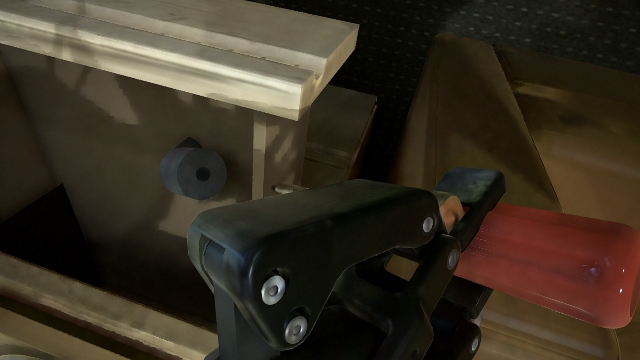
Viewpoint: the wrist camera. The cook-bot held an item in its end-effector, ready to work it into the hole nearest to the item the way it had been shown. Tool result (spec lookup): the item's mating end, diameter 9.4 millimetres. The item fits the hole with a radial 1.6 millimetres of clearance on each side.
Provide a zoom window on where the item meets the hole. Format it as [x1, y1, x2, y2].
[160, 90, 320, 250]
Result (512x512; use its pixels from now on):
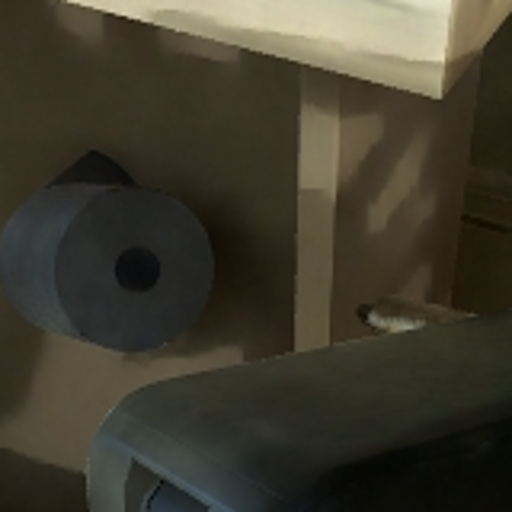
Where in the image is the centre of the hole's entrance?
[137, 269]
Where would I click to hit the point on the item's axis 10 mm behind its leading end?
[385, 316]
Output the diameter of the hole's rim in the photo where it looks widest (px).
47 px
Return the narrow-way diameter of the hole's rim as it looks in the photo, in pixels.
45 px
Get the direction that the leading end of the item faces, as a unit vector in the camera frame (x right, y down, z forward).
[-0.66, -0.13, 0.74]
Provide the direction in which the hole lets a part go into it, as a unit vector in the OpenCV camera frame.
[-0.67, -0.08, 0.74]
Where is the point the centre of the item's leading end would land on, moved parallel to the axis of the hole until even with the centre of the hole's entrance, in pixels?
[157, 275]
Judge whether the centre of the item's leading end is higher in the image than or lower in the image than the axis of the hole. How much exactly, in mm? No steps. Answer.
lower, 0.8 mm
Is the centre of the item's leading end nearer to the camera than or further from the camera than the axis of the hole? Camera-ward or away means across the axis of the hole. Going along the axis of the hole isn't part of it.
further
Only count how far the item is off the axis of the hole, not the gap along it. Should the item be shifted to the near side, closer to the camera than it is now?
Yes
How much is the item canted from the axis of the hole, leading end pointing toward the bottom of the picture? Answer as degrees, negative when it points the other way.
-3
